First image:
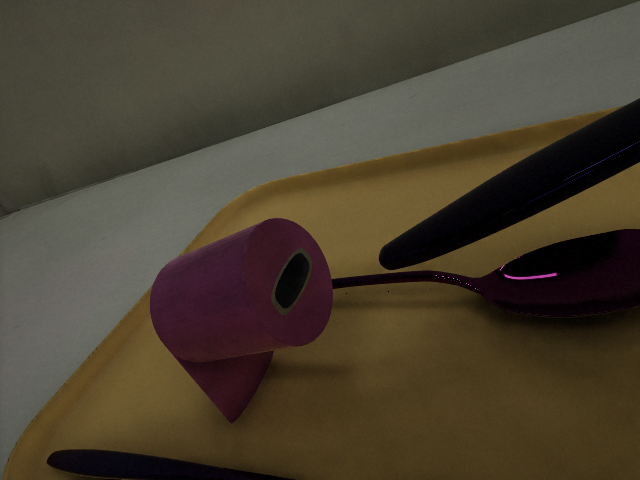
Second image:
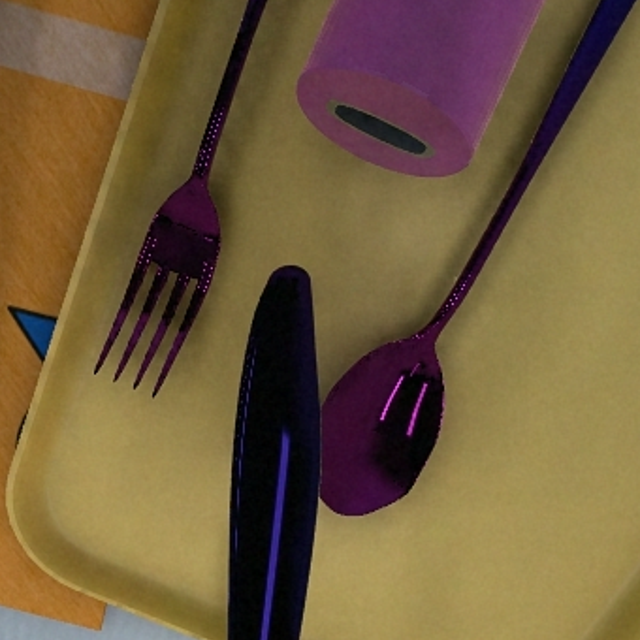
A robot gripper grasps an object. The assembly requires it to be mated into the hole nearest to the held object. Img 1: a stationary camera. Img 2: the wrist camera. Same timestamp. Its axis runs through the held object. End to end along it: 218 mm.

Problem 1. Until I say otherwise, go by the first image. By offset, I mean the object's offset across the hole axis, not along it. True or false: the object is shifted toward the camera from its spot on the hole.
True

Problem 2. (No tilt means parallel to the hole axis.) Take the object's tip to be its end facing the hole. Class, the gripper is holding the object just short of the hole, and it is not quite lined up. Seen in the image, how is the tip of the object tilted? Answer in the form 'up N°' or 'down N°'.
down 11°

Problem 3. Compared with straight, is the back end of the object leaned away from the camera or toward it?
Away from the camera

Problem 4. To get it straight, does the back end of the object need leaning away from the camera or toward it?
Toward the camera

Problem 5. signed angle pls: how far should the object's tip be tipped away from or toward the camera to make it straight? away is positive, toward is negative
+16°

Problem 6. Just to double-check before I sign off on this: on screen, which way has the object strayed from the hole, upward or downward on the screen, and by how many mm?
Downward, 2 mm
